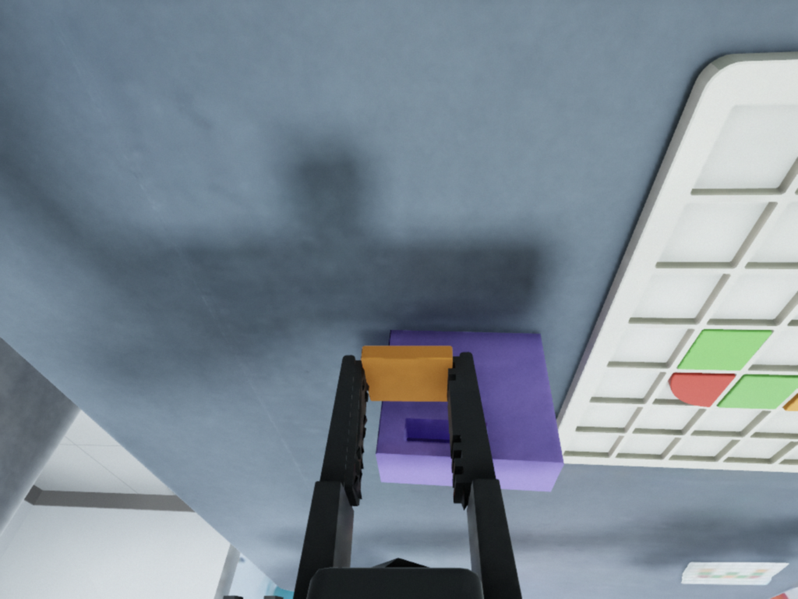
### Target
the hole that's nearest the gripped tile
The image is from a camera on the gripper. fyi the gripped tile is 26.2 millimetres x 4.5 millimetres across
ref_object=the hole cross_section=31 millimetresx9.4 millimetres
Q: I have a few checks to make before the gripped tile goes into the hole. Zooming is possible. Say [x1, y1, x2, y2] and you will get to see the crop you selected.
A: [250, 290, 500, 540]
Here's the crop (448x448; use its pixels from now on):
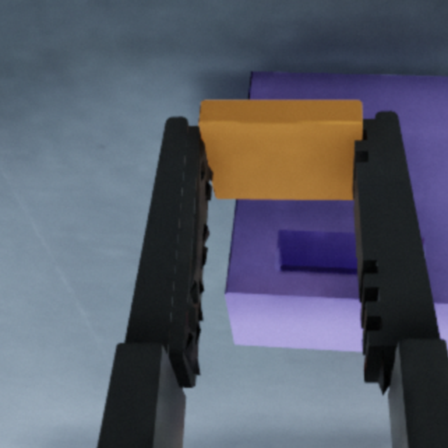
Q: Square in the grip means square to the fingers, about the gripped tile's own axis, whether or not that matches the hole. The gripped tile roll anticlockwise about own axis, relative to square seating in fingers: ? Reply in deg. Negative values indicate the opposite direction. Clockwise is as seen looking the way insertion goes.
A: -1.5
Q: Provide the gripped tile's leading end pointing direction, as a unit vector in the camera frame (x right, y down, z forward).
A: [0.06, 0.64, 0.77]
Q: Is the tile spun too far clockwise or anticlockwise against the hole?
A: anticlockwise
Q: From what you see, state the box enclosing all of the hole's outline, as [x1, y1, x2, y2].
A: [274, 229, 427, 278]
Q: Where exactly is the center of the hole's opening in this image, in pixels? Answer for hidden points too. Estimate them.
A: [350, 253]
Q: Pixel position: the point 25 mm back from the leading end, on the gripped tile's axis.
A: [280, 114]
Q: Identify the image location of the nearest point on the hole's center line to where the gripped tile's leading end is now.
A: [353, 183]
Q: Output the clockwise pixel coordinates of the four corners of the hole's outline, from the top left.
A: [277, 229], [424, 236], [427, 278], [274, 270]
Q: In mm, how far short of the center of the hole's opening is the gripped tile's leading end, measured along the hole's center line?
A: 26 mm
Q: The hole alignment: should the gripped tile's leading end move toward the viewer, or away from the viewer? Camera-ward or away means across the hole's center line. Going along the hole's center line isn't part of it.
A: away
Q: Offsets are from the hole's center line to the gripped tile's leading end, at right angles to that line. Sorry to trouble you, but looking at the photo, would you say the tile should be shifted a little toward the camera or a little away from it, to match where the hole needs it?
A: away
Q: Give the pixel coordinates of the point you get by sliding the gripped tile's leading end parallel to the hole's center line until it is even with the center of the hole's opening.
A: [290, 258]
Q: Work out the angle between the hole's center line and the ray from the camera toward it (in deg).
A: 28.0°
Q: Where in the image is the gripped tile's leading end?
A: [286, 189]
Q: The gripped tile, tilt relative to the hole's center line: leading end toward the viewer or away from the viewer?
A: away
